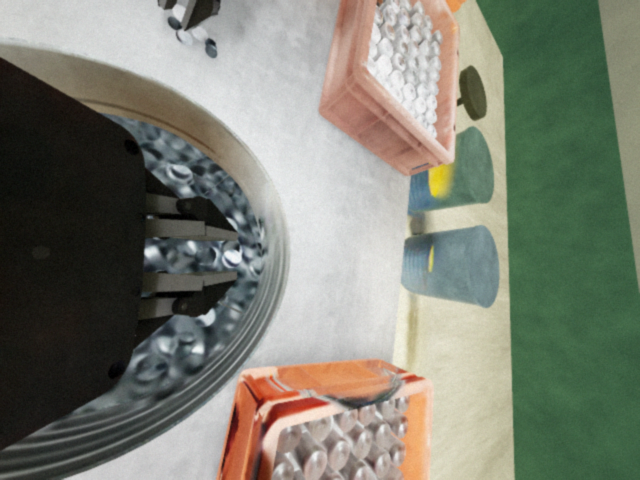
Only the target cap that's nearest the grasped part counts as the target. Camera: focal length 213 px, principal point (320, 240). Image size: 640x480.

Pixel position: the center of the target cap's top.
(184, 36)
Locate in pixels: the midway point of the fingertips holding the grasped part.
(177, 15)
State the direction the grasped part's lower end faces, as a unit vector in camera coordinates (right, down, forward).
[-0.56, -0.02, 0.83]
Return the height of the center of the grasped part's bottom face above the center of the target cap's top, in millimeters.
22.8
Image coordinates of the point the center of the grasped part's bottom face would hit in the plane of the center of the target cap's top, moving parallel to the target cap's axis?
(181, 30)
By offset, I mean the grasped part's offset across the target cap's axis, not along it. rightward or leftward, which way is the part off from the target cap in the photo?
leftward
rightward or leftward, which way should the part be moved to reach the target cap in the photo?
rightward
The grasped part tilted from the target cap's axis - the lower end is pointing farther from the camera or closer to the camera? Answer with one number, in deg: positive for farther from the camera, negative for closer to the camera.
+5.7
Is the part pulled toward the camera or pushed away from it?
pushed
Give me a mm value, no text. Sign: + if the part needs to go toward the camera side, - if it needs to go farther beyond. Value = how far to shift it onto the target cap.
5.9
